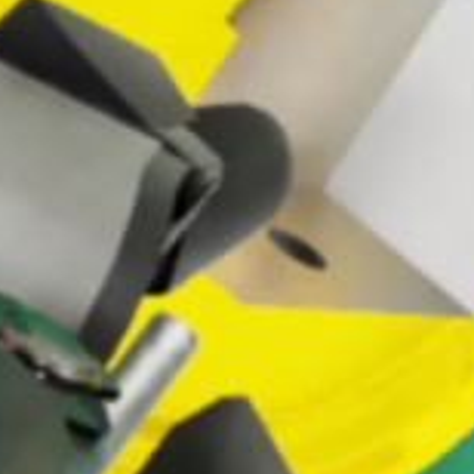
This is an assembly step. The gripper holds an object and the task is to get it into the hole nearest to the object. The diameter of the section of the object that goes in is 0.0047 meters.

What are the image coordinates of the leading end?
(179, 324)
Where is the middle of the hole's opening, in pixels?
(296, 249)
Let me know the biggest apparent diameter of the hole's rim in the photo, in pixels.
71 px
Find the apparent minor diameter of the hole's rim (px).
19 px
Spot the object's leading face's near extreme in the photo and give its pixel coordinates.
(181, 320)
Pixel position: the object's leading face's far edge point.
(177, 328)
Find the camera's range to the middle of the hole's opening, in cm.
12.6 cm
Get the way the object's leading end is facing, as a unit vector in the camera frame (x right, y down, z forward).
[0.58, -0.79, 0.19]
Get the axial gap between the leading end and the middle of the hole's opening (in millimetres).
11.7 mm
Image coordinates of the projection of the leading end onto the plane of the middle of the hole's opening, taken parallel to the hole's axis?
(252, 213)
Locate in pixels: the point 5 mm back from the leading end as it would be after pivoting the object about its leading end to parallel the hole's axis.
(148, 373)
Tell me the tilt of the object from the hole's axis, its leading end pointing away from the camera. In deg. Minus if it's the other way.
-1
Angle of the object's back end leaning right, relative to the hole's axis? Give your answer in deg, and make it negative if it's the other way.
-4
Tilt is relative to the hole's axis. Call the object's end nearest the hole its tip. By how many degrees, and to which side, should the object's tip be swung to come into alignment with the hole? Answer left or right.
4 degrees, left
